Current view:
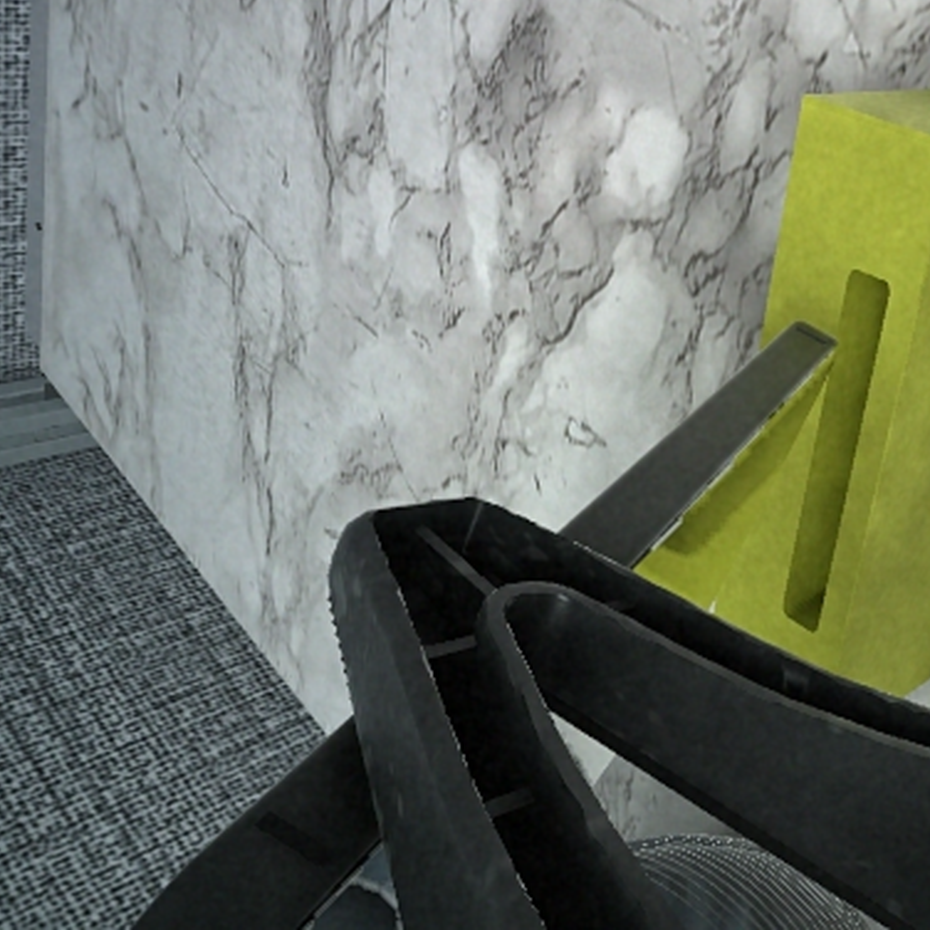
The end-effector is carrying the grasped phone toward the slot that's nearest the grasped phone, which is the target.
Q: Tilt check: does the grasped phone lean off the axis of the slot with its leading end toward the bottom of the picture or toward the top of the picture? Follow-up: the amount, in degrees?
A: up, 13°

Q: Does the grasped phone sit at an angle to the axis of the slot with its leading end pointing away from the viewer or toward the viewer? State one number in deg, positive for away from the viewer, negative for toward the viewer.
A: +19

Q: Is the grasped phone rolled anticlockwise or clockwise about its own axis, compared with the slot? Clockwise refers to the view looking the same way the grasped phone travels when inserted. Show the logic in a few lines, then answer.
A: Across its leading end, its midline runs from (725, 479) to (765, 502)
Matched to the slot, that would run from (723, 484) to (766, 497)
So it's rolled about 14° clockwise
Final answer: clockwise

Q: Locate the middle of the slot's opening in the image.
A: (832, 460)

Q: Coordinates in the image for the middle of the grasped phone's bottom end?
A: (745, 491)

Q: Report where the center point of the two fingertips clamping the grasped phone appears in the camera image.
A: (285, 887)

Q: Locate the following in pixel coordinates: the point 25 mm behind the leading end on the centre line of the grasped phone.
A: (693, 552)

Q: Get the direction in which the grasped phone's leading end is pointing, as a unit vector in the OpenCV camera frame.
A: [0.29, -0.30, 0.91]

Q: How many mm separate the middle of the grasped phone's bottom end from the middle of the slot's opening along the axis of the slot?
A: 23.9 mm

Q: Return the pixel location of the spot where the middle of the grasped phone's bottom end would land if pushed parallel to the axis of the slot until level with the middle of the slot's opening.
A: (830, 456)

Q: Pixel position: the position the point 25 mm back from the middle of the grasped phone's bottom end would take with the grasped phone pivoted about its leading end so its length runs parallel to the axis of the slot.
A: (638, 533)

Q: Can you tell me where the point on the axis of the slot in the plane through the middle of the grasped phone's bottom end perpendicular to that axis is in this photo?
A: (746, 495)

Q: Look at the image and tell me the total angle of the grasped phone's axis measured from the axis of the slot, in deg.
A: 23°
